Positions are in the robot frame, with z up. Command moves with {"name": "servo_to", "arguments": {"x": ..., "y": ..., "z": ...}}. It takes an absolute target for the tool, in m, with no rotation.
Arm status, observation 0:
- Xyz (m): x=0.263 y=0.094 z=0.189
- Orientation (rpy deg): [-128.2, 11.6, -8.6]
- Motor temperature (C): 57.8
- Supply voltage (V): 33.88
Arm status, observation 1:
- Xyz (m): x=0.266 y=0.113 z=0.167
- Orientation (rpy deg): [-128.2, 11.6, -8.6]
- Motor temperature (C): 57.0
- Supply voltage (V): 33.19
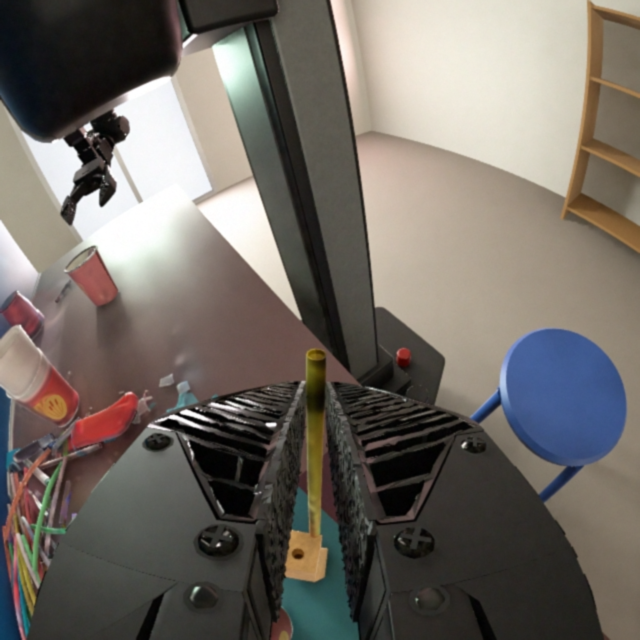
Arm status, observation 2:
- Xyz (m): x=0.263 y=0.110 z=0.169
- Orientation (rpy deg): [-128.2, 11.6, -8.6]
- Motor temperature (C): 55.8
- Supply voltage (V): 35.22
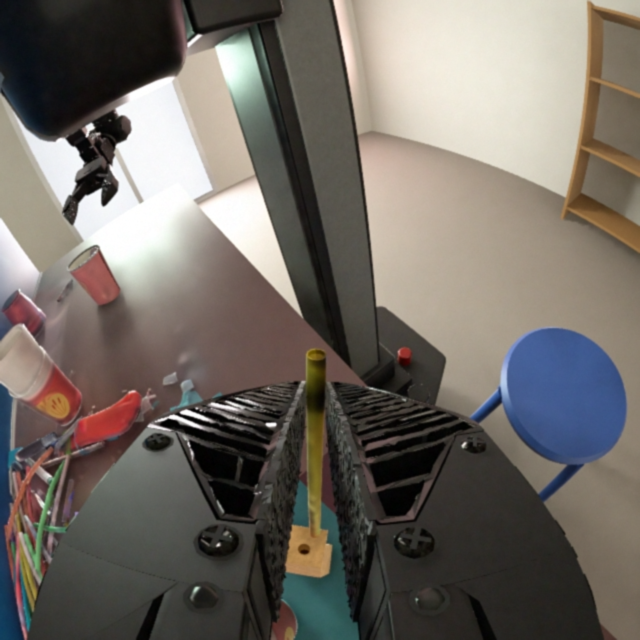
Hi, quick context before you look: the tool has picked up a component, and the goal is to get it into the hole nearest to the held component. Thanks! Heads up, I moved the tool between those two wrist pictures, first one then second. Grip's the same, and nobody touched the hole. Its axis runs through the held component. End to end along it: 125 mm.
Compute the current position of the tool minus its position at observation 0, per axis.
x=0.000 y=0.016 z=-0.020
